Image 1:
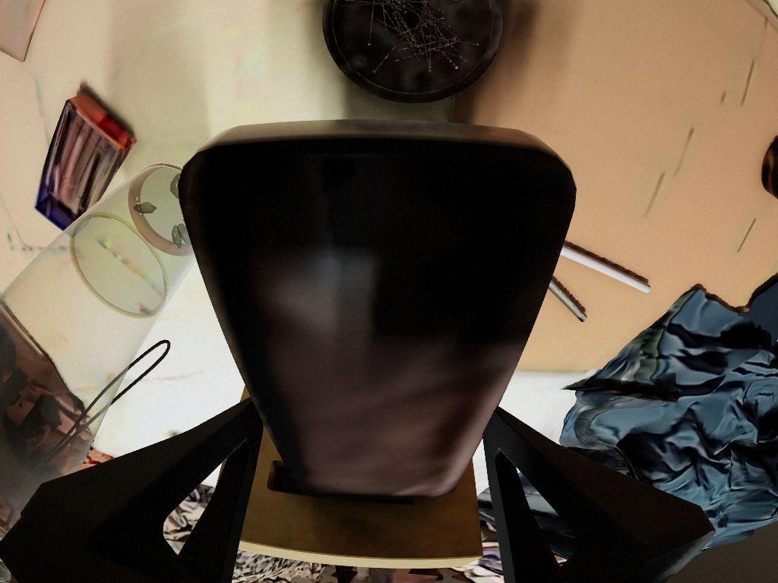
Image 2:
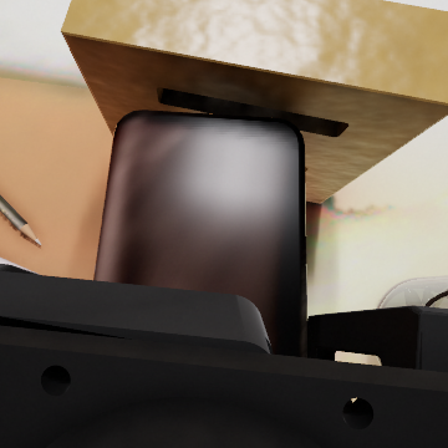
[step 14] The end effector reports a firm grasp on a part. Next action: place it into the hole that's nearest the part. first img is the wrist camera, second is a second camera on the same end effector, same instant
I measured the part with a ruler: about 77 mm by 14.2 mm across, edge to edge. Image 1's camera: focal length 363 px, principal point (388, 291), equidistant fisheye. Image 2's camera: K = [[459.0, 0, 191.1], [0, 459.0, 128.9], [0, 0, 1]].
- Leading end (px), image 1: (376, 486)
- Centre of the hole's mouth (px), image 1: (344, 484)
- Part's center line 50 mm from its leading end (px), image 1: (375, 446)
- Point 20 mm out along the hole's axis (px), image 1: (347, 471)
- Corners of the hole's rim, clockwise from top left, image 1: (272, 459), (419, 474), (420, 504), (266, 489)
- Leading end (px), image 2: (209, 118)
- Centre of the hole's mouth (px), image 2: (249, 113)
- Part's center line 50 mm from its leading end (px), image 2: (202, 239)
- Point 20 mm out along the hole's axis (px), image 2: (241, 157)
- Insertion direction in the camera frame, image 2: [0.20, -0.92, 0.33]
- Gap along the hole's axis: 6.7 mm
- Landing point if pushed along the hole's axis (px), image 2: (212, 104)
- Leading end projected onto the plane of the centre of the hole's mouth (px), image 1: (374, 490)
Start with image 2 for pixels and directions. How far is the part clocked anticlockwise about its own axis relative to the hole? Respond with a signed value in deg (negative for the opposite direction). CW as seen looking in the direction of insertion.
0.9
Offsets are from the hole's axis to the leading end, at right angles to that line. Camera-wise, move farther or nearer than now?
Farther
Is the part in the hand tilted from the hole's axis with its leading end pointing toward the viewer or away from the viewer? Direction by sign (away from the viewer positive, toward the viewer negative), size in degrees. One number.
0.7
